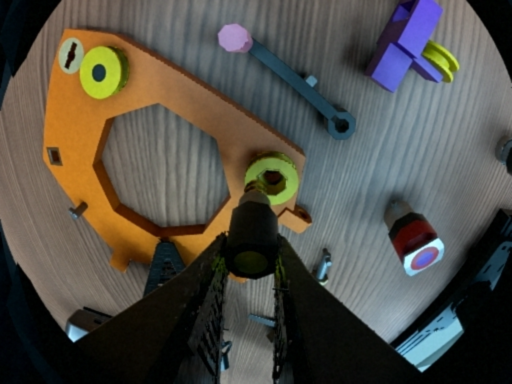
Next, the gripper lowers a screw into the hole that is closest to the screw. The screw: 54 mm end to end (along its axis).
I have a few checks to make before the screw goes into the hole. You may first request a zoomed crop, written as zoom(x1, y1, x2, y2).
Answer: zoom(180, 110, 330, 260)
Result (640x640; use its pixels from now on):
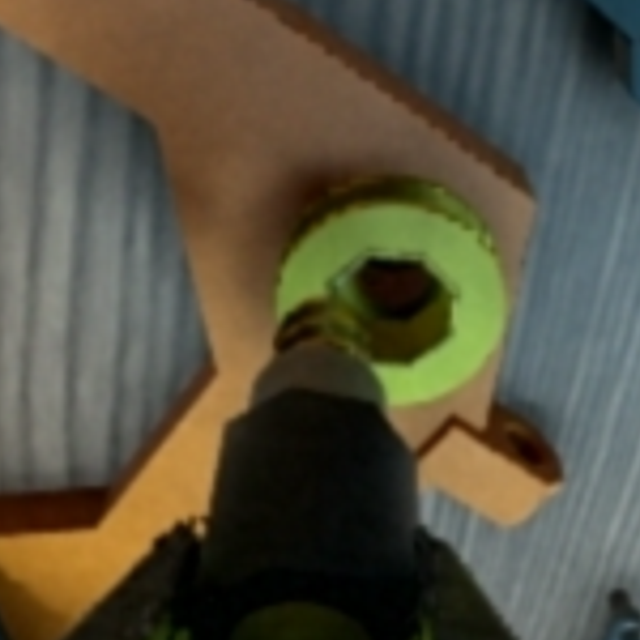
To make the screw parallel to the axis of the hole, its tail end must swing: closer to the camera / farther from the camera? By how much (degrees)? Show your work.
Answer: Leading end at (323, 332)
50 mm back along its center line: (303, 623)
If it were straight, that would be at (298, 617)
The difference has a component of 6.0 px farther from the camera
At about 7.59 px/mm, that's 6.0 / 7.59 = 0.8 mm
Its tail end leans asin(0.8 / 50) = 1° that way, so its leading end points closer to the camera
=> closer, 1°
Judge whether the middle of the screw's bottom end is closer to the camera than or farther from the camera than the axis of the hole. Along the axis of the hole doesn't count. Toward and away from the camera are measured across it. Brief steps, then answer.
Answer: Leading end at (323, 332), hole at (390, 311)
Gap along the axis ≈ 18.0 mm
Pushed straight in, it lands at (328, 268)
Its miss has a component of 41.6 px closer to the camera
Scale that way ≈ 6.08 px/mm
Offset = 41.6 / 6.08 = 6.8 mm
=> closer
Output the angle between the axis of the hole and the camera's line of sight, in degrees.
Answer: 29°
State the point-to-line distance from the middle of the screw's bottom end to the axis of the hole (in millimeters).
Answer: 11.4 mm
